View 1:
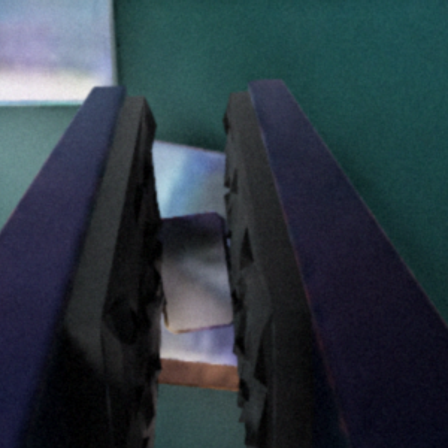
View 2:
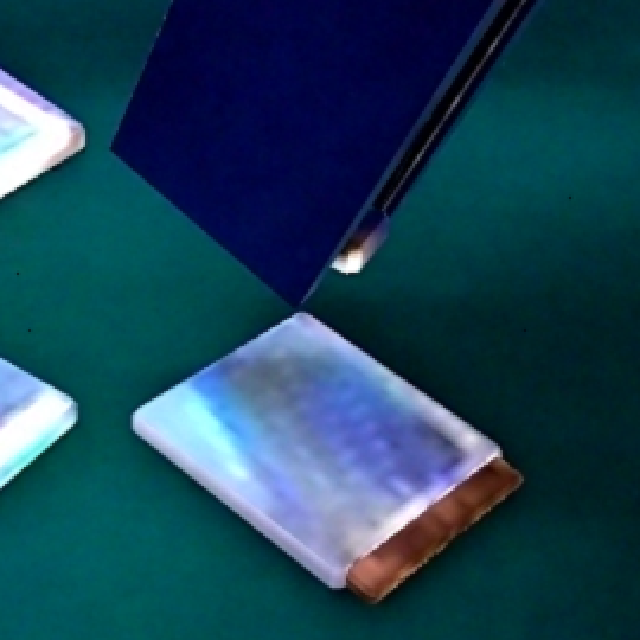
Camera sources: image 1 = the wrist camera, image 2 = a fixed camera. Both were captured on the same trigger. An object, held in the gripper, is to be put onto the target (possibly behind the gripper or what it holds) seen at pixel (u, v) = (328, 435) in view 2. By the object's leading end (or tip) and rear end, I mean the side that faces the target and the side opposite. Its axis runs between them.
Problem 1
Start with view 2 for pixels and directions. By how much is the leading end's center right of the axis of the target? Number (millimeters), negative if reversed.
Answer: -3.7

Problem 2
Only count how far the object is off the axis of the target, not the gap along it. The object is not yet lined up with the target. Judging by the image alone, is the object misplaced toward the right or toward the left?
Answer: Toward the left

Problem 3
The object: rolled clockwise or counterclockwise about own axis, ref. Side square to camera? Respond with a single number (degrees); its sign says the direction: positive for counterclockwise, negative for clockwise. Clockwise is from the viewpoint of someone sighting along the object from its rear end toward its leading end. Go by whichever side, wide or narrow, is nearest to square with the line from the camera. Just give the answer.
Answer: -24

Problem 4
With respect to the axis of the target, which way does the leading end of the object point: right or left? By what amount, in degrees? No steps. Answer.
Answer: 1° left
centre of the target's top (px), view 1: x=211, y=271
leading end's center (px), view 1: x=194, y=271
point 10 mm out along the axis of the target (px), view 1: x=211, y=277
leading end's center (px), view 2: x=317, y=230
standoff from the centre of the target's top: 32.1 mm
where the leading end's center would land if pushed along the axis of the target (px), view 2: x=297, y=433
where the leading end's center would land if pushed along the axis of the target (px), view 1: x=197, y=252
